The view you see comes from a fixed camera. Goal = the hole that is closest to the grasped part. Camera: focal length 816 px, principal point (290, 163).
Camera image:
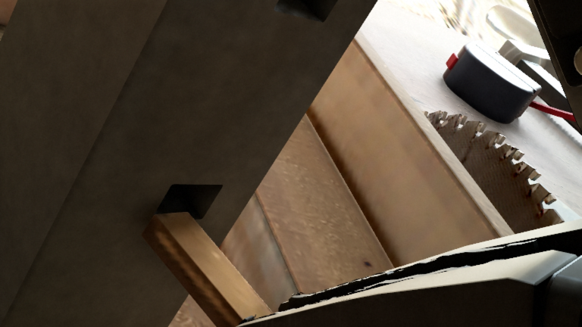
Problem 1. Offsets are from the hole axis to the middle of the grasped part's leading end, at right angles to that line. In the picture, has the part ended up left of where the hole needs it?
Yes
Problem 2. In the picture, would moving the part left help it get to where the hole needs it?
No
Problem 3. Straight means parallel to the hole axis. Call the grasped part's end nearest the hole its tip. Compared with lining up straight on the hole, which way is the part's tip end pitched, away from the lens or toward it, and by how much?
Toward the lens, 9°
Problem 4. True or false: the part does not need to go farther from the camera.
False
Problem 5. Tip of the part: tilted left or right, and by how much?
Left by 5°
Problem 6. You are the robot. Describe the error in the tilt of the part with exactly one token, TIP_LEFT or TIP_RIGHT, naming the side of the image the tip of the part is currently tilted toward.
TIP_LEFT
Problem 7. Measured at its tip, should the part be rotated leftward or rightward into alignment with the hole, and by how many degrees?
Rightward, 5°
